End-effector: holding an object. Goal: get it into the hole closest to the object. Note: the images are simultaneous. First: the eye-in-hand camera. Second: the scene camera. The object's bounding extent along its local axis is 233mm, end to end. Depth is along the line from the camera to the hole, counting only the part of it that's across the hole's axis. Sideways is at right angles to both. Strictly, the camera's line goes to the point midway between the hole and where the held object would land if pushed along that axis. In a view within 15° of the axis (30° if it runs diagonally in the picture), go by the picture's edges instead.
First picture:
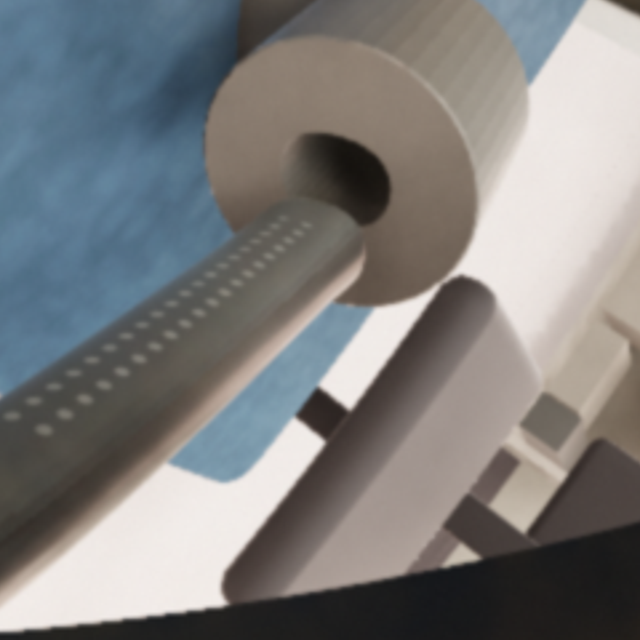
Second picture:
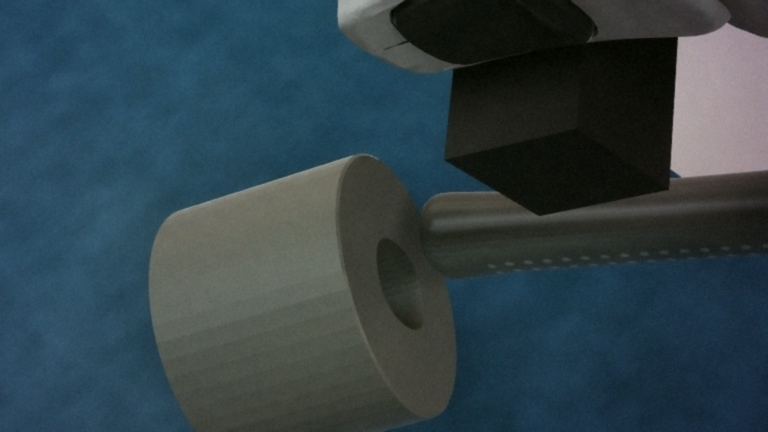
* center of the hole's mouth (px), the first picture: [334, 180]
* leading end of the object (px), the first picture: [315, 240]
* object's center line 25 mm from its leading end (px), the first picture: [269, 279]
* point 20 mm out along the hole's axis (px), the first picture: [296, 225]
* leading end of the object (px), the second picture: [437, 237]
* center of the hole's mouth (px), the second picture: [400, 284]
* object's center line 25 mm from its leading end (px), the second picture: [536, 230]
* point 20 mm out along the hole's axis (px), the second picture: [478, 261]
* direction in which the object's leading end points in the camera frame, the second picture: [-0.89, 0.07, 0.45]
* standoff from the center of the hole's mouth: 11 mm
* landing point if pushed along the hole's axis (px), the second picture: [394, 250]
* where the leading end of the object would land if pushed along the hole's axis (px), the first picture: [336, 214]

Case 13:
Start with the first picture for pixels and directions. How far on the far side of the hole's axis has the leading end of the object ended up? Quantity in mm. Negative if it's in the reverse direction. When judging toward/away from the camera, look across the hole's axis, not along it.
7

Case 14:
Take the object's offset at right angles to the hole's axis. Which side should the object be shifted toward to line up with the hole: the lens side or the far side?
the lens side

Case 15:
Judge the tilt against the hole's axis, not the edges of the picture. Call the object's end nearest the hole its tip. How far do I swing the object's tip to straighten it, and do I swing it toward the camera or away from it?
12°, toward the camera

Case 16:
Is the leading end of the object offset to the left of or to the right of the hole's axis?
right

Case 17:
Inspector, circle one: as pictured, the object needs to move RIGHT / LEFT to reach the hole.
Left

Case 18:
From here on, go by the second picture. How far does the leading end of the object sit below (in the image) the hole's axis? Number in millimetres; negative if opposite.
-8

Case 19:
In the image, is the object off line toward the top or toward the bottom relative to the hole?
Toward the top
